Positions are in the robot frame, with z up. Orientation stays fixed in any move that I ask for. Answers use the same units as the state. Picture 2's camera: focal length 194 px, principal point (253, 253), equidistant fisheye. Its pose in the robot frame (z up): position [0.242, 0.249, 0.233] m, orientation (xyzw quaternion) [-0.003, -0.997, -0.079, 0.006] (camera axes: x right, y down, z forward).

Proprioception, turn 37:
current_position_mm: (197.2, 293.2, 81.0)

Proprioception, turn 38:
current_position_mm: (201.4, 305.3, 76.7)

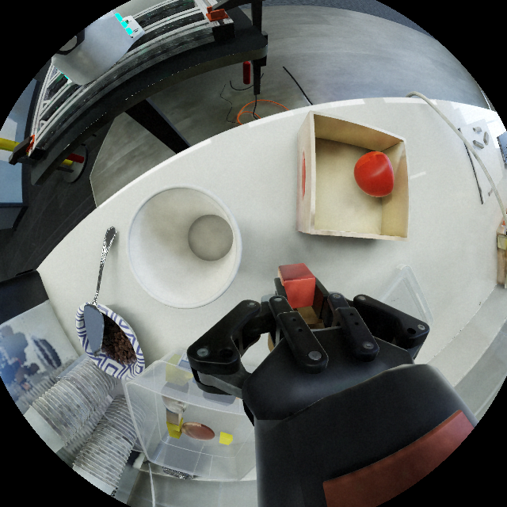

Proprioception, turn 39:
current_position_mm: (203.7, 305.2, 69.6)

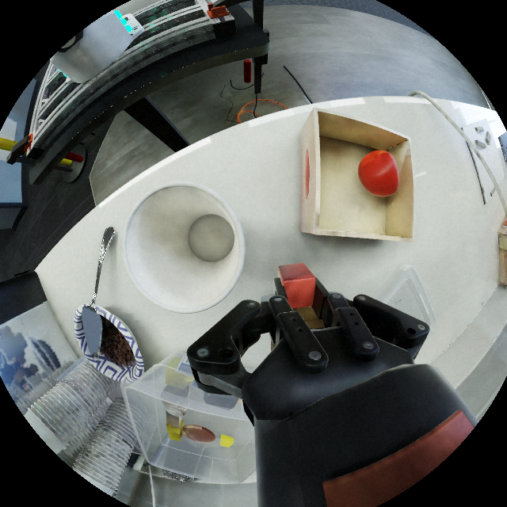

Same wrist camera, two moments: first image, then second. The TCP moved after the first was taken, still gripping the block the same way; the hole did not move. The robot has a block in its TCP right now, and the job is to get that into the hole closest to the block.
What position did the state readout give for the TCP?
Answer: (203.7, 305.2, 69.6)

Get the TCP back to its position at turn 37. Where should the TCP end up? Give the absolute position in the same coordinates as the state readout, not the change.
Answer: (197.2, 293.2, 81.0)

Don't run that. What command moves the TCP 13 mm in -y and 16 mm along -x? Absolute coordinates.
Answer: (187.7, 292.2, 69.6)
